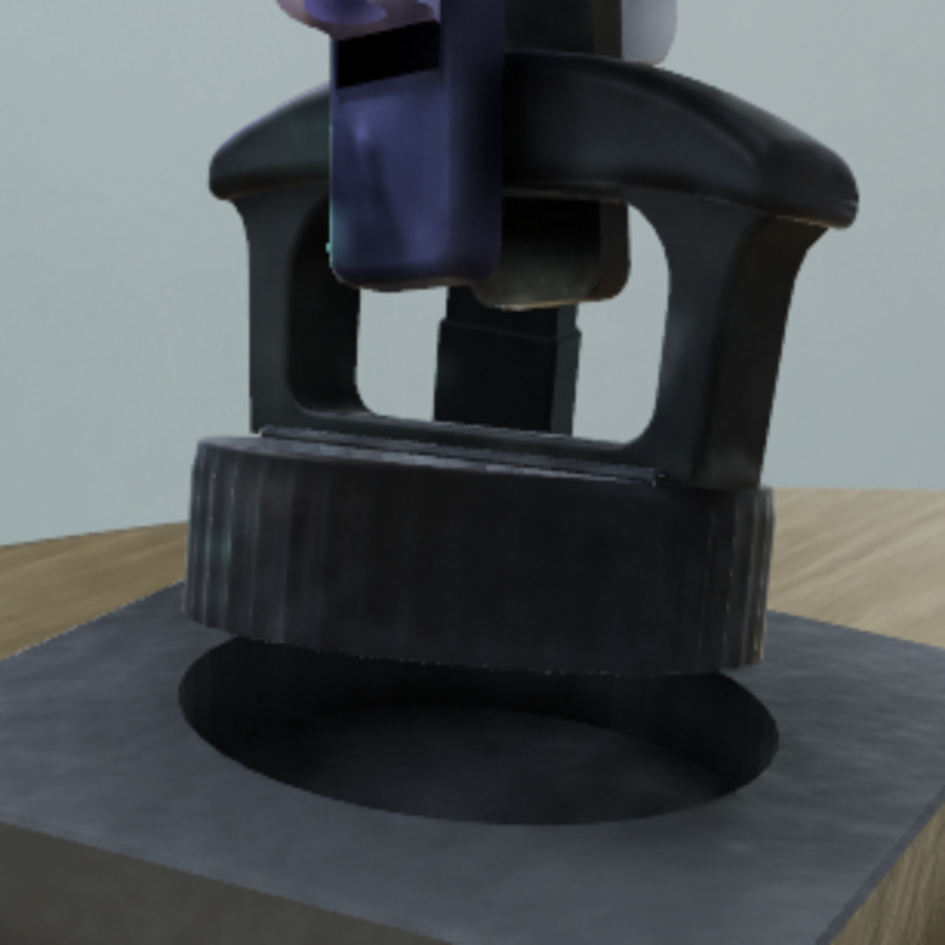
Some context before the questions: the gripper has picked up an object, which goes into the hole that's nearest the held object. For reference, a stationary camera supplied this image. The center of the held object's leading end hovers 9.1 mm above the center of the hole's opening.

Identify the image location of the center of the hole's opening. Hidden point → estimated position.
(484, 705)

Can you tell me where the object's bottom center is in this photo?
(477, 636)

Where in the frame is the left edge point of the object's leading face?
(184, 614)

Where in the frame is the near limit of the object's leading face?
(473, 670)

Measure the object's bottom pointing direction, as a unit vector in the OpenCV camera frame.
[-0.09, 0.98, 0.20]

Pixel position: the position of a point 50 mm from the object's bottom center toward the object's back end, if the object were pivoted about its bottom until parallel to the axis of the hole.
(507, 211)

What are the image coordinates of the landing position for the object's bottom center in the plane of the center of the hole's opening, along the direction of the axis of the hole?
(472, 707)

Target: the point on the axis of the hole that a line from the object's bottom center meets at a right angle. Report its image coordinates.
(489, 634)

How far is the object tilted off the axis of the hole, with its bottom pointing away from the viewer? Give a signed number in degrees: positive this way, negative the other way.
-13

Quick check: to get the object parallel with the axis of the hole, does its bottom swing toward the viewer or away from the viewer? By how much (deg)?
away, 13°

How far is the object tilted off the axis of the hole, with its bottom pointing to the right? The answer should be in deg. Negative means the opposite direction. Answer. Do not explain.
1

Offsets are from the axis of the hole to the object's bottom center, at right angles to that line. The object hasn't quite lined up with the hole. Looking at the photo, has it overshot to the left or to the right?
It has overshot to the left.
